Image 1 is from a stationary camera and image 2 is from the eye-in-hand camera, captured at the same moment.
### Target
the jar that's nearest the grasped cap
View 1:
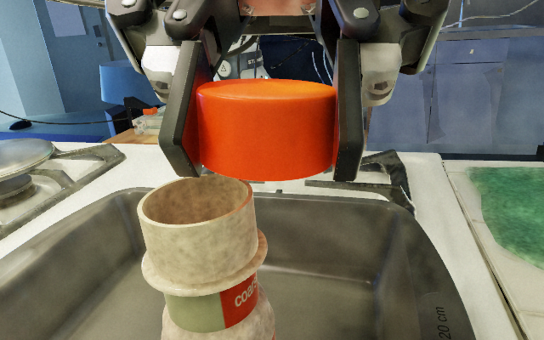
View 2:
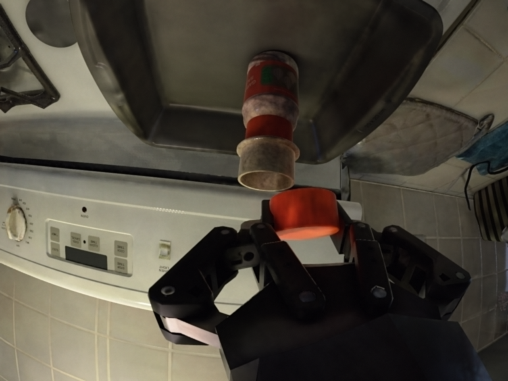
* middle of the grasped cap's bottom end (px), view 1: [266, 156]
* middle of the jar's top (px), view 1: [196, 196]
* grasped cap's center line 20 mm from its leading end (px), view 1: [267, 95]
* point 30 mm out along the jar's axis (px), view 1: [181, 109]
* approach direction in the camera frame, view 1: [0.07, 0.92, 0.38]
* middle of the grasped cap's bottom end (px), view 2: [302, 200]
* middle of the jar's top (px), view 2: [266, 182]
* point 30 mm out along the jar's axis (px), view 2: [263, 225]
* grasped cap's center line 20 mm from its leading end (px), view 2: [305, 230]
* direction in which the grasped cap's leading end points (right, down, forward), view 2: [-0.01, -0.93, 0.36]
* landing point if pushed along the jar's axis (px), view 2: [302, 182]
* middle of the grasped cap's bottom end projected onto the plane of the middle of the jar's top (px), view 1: [269, 189]

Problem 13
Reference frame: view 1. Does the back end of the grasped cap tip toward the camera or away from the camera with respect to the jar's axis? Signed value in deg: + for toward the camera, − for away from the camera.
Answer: -0.8

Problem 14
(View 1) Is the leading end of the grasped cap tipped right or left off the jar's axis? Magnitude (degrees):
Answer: left, 5.3 deg

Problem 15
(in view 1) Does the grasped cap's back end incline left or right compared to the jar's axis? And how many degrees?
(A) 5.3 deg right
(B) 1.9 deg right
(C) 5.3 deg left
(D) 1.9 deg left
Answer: A
